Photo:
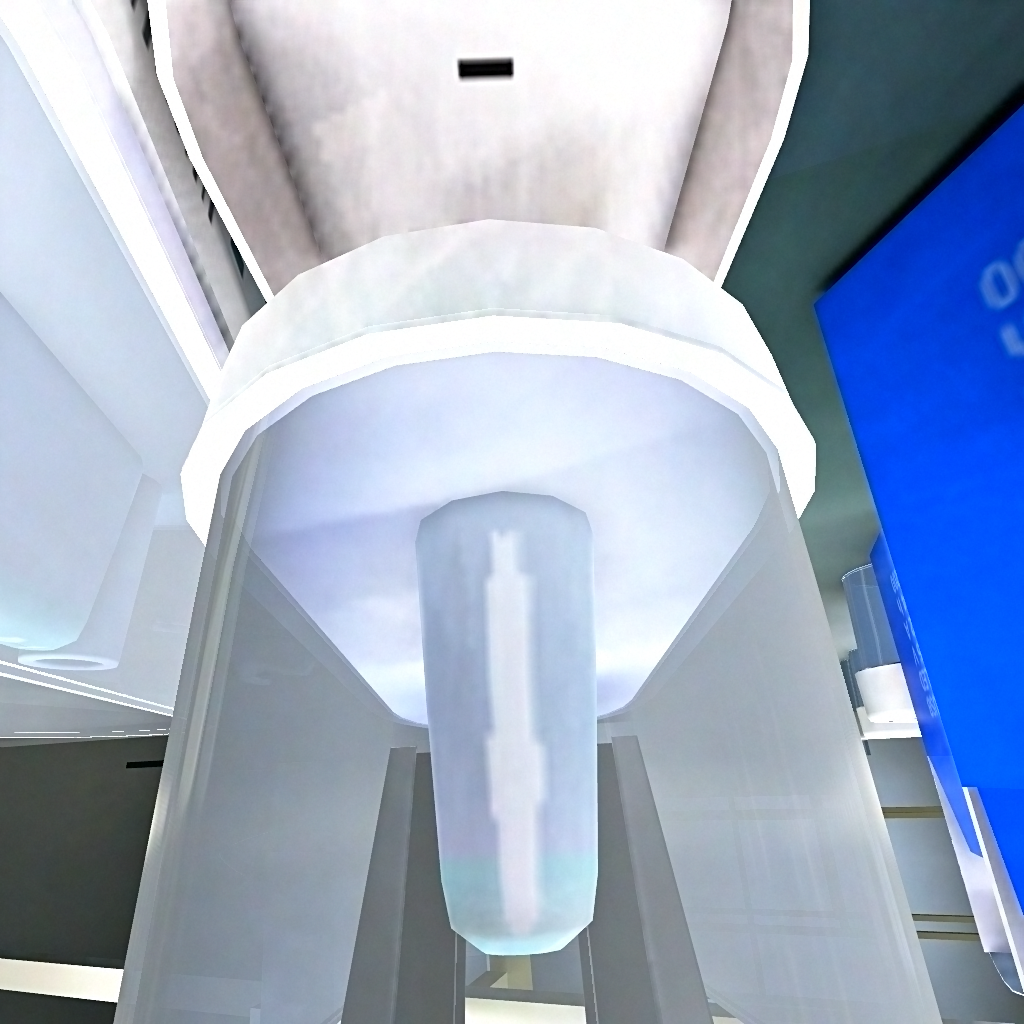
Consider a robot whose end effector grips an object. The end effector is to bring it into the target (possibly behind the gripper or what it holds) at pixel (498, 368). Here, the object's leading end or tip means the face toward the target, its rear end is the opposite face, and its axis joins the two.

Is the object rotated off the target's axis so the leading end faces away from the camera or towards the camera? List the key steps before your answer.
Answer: If it were straight, the object would be seen about 74° from end-on
It's seen about 67° from end-on
Its rear end leans 74 - 67 = 7° towards the camera, so its leading end points away from the camera
Answer: Away

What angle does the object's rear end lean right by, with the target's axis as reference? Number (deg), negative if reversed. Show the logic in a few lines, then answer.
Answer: Leading end at [507, 586]
50 mm back along its center line: [518, 845]
If it were straight, that would be at [515, 843]
The difference has a component of 2.8 px right
At about 5.46 px/mm, that's 2.8 / 5.46 = 0.5 mm
Its rear end leans asin(0.5 / 50) = 1° that way, so its leading end points left
Answer: 1

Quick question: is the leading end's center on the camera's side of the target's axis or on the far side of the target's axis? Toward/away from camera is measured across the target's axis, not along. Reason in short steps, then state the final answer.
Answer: Leading end at [507, 586], target at [498, 368]
Gap along the axis ≈ 41.9 mm
Pushed straight in, it lands at [501, 423]
Its miss has a component of 54.5 px away from the camera
Scale that way ≈ 2.47 px/mm
Offset = 54.5 / 2.47 = 22.1 mm
Answer: Far side

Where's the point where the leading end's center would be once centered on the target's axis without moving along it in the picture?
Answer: [504, 552]
